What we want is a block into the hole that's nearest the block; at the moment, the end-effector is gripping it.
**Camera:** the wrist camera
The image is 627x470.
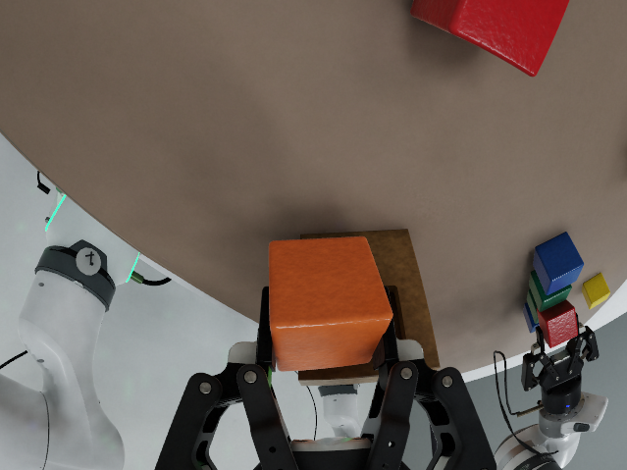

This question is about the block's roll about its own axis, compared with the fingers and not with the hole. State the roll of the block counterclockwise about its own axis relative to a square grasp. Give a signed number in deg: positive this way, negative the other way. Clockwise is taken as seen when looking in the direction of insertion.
5
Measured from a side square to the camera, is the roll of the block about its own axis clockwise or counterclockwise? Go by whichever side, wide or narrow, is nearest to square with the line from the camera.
Counterclockwise
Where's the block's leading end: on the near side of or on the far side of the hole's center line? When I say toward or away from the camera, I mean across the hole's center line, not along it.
Near side
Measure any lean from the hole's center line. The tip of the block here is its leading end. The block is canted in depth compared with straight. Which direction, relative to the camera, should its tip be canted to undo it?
Away from the camera
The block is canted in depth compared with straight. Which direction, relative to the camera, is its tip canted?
Toward the camera
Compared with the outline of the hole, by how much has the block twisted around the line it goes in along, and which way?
Anticlockwise, 6°.
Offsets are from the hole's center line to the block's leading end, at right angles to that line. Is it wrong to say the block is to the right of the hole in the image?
Yes
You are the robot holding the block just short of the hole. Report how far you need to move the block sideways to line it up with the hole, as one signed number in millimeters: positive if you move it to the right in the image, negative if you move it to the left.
+28 mm
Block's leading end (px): (319, 329)
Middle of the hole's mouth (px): (366, 320)
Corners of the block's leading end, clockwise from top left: (274, 298), (352, 292), (370, 363), (277, 372)
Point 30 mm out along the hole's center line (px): (371, 301)
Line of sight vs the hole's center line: 23°
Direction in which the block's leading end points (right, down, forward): [-0.03, 0.77, 0.63]
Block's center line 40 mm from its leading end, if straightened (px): (316, 299)
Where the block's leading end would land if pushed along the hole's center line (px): (320, 343)
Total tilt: 11°
